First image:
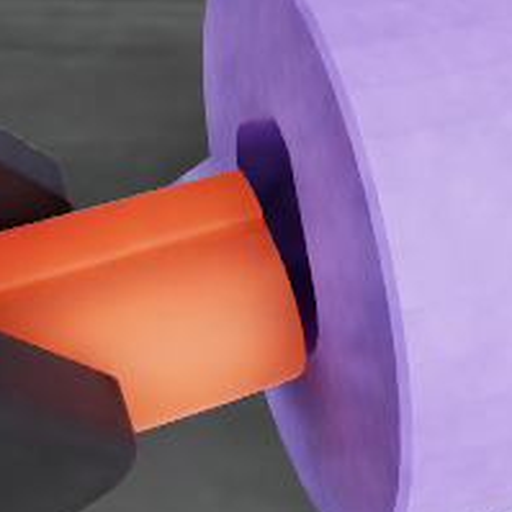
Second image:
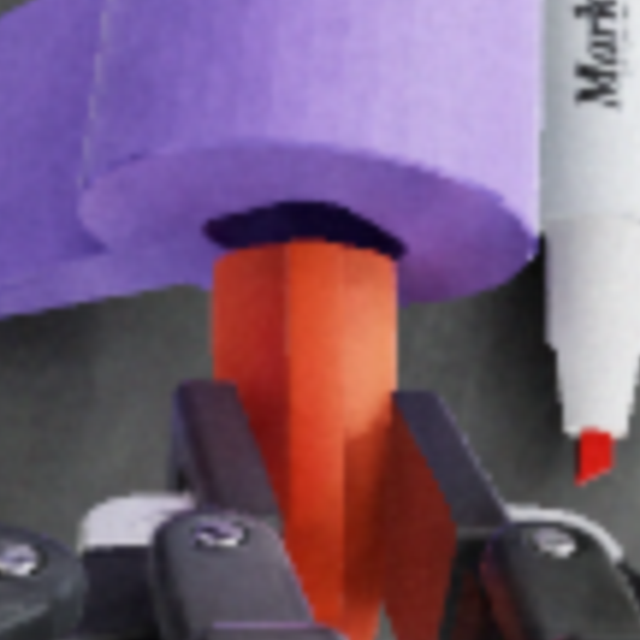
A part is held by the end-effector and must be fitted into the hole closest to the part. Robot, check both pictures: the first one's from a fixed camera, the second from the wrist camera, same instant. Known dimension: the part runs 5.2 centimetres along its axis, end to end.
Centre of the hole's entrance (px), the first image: (272,222)
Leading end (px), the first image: (257,261)
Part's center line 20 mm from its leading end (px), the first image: (61,321)
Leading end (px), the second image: (304,262)
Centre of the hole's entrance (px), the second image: (305,237)
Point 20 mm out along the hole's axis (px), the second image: (289,397)
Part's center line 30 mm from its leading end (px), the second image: (305,502)
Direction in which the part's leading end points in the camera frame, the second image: [0.04, -0.96, 0.26]
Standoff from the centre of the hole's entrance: 1.5 mm
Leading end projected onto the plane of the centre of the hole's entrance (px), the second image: (305,250)
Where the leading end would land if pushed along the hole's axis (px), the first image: (271,258)

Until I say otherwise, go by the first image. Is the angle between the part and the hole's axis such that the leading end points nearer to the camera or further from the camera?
Further

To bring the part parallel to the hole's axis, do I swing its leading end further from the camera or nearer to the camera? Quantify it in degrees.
Nearer, 4 deg

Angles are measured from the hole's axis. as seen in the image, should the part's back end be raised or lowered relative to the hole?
it should be raised.

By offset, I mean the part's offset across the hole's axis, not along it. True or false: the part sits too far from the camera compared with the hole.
True

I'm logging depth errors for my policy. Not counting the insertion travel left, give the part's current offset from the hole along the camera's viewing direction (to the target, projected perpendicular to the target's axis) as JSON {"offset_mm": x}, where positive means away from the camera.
{"offset_mm": 3.4}
